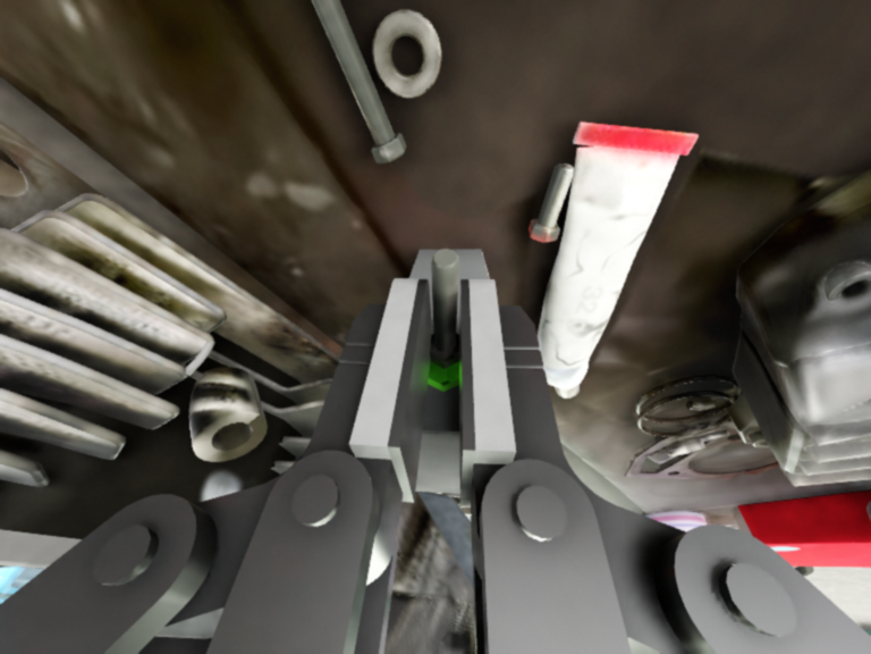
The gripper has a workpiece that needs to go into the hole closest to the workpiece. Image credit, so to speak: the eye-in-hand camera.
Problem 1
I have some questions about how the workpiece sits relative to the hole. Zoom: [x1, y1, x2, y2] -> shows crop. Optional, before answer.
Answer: [360, 240, 560, 440]
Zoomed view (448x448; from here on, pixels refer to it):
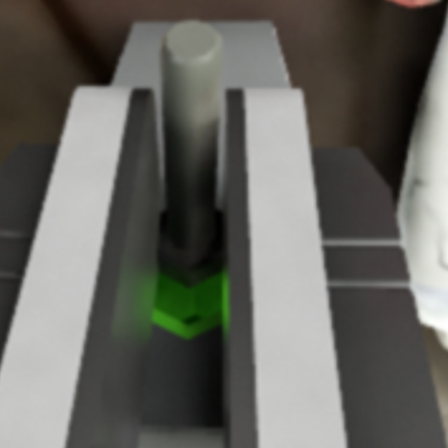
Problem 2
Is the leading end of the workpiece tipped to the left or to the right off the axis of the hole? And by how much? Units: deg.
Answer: 0 deg
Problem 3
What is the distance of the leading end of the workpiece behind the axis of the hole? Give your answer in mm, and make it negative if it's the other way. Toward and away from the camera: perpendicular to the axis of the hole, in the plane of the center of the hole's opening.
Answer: +2.0
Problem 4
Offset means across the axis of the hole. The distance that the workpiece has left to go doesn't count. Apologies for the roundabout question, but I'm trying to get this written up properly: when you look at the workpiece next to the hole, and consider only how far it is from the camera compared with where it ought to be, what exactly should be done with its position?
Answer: Move it closer to the camera
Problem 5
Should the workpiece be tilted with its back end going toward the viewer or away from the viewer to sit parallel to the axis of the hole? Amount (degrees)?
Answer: Away, 5 deg
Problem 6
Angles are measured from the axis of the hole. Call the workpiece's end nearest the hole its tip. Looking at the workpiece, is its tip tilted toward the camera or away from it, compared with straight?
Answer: away
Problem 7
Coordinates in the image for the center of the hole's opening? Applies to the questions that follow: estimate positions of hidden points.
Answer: [190, 273]
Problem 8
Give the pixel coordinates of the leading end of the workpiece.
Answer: [191, 253]
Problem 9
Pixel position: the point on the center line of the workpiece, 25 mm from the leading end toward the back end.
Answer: [186, 88]
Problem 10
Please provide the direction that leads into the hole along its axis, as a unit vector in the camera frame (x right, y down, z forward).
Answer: [0.04, 0.68, 0.74]
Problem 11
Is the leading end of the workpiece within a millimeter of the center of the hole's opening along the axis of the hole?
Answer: Yes
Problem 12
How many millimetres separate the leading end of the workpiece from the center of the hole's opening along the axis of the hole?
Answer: 0.9 mm
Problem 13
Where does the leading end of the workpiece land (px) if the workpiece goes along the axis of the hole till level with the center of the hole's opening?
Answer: [191, 259]
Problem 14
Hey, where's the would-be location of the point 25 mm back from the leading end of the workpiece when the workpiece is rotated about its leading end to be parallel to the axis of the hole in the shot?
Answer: [184, 71]
